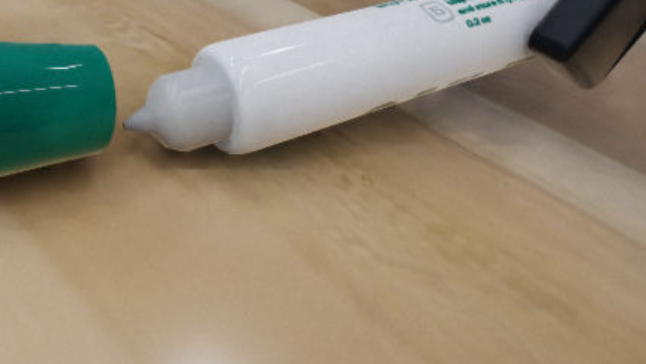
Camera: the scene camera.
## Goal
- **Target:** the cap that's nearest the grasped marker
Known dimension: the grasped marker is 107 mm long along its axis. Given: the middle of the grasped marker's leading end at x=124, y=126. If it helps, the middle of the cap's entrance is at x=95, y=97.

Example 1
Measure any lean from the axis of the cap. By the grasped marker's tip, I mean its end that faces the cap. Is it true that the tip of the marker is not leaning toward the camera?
Yes
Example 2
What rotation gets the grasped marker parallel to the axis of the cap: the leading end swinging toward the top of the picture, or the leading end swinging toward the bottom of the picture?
Up
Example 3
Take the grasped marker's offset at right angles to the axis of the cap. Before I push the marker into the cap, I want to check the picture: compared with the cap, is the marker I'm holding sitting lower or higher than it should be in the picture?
lower
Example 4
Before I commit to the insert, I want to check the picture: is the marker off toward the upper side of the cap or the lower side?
It's off toward the lower side in the picture.
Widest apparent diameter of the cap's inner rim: 98 px
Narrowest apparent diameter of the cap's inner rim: 36 px
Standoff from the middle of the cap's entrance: 4.5 mm
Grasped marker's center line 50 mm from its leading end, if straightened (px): x=363, y=93
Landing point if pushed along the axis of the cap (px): x=95, y=130
